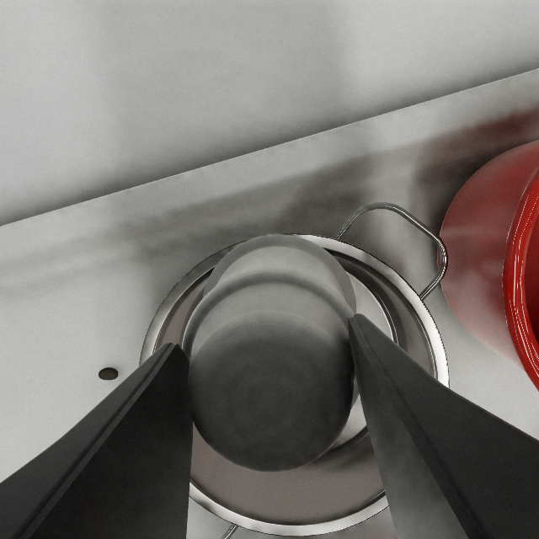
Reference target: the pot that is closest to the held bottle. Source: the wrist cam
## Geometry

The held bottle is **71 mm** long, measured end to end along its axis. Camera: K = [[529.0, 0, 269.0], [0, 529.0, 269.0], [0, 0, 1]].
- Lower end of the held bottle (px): (278, 310)
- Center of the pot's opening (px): (291, 389)
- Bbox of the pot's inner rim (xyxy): [150, 246, 436, 523]
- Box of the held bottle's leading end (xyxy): [203, 234, 355, 383]
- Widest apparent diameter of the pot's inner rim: 287 px
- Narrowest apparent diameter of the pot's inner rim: 277 px
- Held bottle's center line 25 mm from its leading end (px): (276, 331)
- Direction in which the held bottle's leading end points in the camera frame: [0.04, -0.14, 0.99]
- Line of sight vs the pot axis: 18.1 degrees
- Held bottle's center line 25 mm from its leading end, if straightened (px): (276, 327)
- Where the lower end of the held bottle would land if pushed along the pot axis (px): (279, 308)
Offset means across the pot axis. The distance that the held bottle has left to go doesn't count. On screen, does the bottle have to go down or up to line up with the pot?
Down
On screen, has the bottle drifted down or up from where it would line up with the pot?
Up
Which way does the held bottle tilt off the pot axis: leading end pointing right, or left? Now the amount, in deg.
0.2 degrees left
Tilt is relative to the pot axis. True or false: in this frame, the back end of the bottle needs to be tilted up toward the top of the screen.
True
